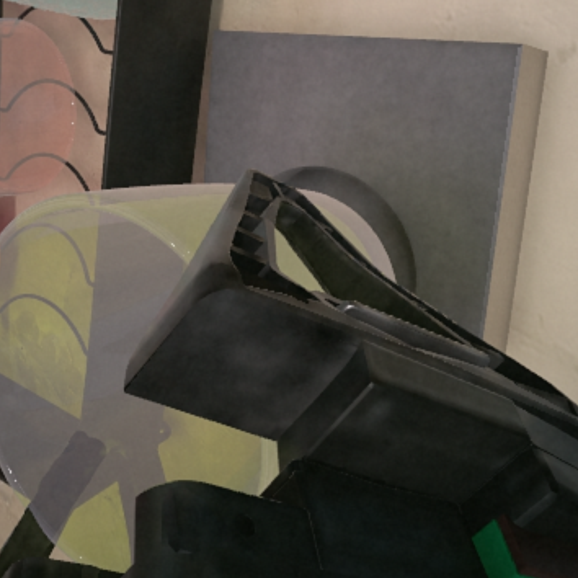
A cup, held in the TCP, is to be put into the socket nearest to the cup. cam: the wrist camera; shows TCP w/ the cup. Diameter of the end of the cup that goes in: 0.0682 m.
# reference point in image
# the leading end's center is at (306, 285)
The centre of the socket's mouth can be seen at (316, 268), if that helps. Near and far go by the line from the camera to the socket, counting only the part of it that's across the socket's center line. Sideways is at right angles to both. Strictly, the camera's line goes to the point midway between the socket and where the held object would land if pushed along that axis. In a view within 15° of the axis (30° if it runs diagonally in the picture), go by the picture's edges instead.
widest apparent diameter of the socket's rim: 209 px
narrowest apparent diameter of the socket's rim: 178 px
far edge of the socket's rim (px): (242, 304)
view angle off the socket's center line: 30°
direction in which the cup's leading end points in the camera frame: [0.54, -0.12, 0.84]
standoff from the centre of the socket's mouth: 17 mm
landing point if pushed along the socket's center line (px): (330, 273)
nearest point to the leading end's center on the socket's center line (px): (291, 279)

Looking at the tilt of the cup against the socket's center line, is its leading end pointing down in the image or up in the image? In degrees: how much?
1° up

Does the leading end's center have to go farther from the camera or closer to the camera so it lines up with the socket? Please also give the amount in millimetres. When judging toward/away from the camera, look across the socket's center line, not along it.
4 mm farther

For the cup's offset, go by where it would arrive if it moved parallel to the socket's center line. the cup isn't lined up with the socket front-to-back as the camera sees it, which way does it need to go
back, away from the camera
